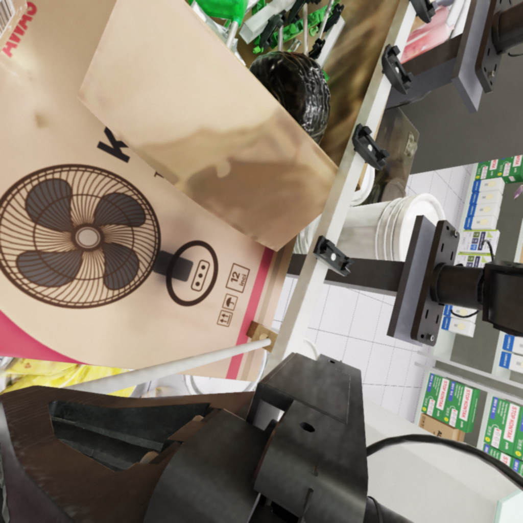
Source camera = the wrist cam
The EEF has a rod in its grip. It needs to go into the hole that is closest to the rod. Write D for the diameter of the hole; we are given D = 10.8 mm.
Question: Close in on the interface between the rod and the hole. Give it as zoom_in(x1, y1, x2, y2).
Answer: zoom_in(230, 280, 330, 380)
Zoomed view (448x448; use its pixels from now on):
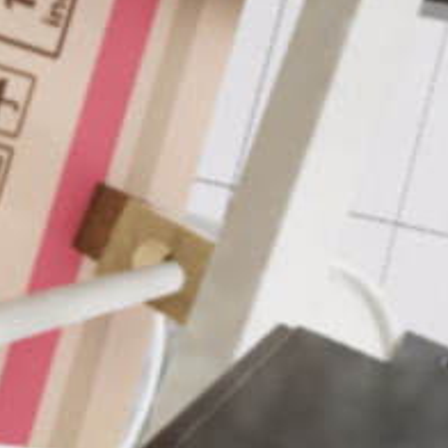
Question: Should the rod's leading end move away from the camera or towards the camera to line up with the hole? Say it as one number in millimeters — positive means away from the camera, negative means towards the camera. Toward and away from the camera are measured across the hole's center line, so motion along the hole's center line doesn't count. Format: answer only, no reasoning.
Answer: 8.3
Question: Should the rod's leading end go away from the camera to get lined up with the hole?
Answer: Yes
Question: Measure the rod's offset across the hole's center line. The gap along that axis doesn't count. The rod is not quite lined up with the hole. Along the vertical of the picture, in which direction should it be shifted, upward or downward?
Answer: Upward
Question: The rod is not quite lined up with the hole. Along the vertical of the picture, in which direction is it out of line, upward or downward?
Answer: Downward
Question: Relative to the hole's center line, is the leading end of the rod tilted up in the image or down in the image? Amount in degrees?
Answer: Up, 12 degrees
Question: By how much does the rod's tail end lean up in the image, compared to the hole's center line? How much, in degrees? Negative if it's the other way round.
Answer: -12
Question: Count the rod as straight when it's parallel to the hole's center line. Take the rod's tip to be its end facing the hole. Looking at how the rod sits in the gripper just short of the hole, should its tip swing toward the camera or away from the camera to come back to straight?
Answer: Its tip should swing 6° toward the camera.
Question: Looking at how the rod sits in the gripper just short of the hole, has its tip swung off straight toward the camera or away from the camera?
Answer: Its tip has swung 6° away from the camera.
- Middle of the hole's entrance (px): (152, 263)
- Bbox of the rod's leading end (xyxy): [155, 260, 184, 292]
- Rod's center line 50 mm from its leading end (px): (70, 303)
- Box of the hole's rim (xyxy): [132, 240, 172, 286]
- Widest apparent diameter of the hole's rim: 47 px
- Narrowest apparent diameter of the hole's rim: 40 px
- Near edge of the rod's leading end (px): (183, 280)
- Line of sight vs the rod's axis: 24 degrees
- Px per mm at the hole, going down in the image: 4.3
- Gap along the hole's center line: 5.9 mm
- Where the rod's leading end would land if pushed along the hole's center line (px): (180, 279)
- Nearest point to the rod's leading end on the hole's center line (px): (141, 259)
